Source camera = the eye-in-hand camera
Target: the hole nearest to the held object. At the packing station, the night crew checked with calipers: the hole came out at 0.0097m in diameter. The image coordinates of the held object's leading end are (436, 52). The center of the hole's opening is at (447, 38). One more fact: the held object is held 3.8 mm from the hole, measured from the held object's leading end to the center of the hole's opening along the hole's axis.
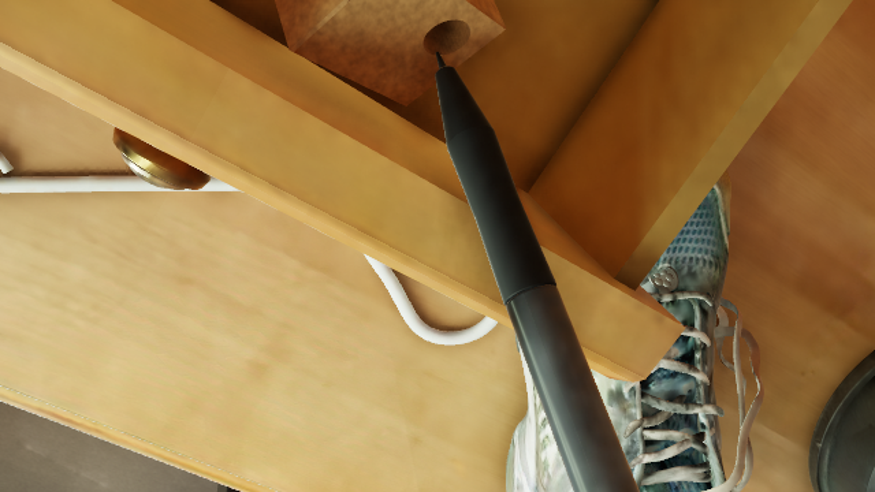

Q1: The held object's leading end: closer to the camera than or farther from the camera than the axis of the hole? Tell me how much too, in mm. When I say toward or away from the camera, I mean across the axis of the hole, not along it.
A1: 2.3 mm closer
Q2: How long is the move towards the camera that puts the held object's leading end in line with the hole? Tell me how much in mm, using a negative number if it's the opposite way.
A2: -2.3
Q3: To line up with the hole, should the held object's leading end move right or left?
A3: right
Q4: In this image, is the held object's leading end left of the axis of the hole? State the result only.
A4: yes
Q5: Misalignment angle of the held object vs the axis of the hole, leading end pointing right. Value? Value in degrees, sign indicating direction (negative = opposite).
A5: 0
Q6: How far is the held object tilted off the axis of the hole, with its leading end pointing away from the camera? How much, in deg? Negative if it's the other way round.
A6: 0
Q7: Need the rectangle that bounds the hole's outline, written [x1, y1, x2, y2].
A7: [423, 19, 470, 55]
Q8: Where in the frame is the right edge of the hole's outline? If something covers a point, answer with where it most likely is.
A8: (470, 28)
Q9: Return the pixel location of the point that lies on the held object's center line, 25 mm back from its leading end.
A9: (481, 162)
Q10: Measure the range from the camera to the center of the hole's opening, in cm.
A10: 14.7 cm
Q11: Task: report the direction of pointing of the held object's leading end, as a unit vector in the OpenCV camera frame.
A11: [-0.31, -0.87, 0.38]
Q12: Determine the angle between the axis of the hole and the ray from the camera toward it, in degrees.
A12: 52
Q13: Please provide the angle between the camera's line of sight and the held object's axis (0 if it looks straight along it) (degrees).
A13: 54
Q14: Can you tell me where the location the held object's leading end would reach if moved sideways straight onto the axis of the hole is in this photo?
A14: (453, 53)
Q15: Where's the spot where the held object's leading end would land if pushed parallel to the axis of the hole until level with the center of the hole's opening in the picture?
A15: (430, 36)
